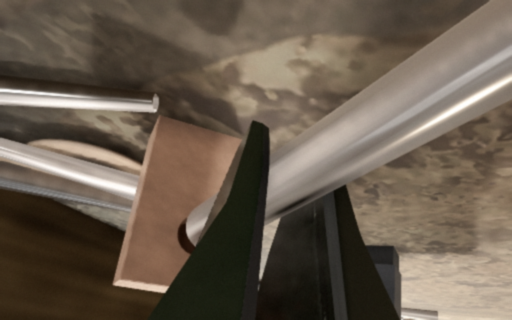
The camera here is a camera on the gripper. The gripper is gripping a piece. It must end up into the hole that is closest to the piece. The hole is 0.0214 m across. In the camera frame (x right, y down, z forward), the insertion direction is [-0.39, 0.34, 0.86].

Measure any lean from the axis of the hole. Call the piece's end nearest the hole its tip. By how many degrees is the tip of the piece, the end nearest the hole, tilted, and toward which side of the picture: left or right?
3° to the right
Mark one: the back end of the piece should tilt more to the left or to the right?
right
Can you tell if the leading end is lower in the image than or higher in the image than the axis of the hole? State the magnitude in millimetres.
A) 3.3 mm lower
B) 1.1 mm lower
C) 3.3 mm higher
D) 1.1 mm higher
A
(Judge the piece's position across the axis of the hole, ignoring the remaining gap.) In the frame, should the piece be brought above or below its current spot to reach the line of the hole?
Above
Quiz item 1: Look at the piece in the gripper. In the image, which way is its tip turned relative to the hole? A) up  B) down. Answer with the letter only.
A
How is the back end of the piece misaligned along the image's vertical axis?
Tilted down
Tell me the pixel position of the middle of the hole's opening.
(198, 234)
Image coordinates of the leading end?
(209, 227)
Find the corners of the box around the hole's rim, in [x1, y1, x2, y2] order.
[177, 214, 217, 255]
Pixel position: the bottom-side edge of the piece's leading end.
(207, 251)
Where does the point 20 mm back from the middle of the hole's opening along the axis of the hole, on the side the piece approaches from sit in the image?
(209, 227)
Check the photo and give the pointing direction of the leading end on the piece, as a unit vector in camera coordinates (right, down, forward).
[-0.34, 0.30, 0.89]
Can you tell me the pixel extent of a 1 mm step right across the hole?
1.9
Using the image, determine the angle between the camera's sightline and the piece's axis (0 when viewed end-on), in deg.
16
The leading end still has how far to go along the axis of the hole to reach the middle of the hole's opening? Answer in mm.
35.4 mm
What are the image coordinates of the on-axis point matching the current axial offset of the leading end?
(219, 220)
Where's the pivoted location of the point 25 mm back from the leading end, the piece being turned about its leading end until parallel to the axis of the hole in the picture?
(228, 214)
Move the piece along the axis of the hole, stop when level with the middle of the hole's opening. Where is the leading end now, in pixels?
(189, 240)
